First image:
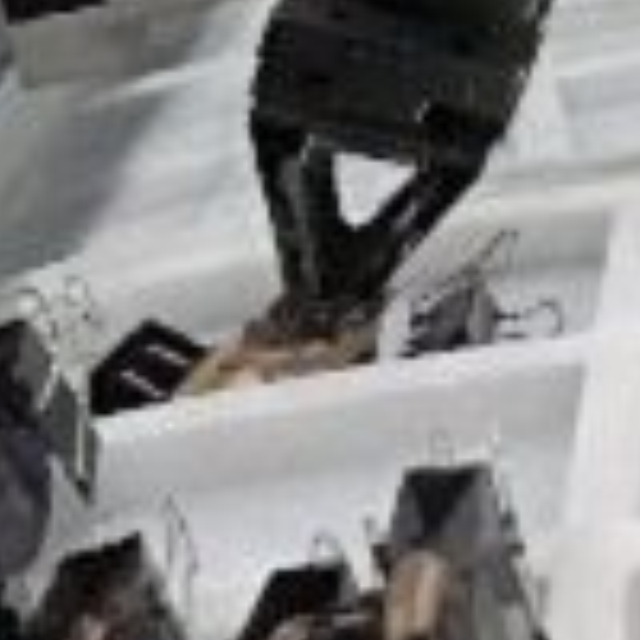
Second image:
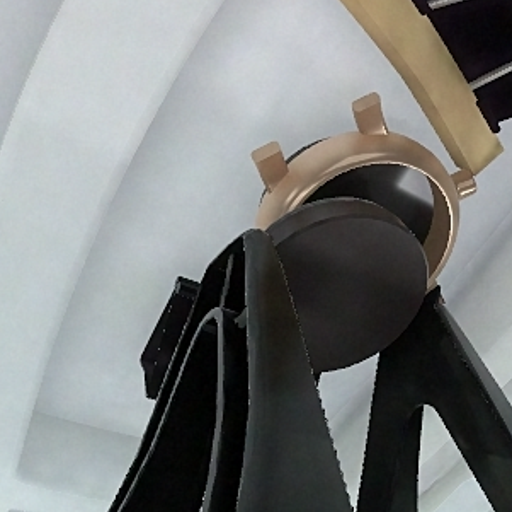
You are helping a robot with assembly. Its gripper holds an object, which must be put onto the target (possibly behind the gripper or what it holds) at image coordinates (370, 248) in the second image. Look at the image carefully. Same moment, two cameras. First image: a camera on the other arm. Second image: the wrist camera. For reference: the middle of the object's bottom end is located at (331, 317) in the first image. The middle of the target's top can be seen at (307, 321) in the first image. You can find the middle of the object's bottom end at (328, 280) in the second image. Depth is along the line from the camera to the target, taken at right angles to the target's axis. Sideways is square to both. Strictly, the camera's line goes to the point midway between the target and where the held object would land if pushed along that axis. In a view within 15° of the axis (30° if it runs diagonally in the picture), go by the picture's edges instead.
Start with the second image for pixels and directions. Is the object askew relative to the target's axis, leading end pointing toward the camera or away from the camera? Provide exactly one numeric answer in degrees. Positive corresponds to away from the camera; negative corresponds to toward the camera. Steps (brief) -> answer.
Leading end at (328, 280)
10 mm back along its center line: (346, 315)
If it were straight, that would be at (346, 315)
The difference has a component of 0.1 px away from the camera
At about 4.23 px/mm, that's 0.1 / 4.23 = 0.0 mm
Its rear end leans asin(0.0 / 10) = 0° that way
So: 0
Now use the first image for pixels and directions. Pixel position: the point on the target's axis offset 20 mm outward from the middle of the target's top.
(292, 260)
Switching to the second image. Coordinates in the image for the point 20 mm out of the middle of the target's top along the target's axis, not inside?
(417, 316)
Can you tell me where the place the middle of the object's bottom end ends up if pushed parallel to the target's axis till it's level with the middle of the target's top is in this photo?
(324, 274)
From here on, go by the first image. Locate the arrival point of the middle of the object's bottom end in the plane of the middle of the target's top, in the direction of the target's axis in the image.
(332, 323)
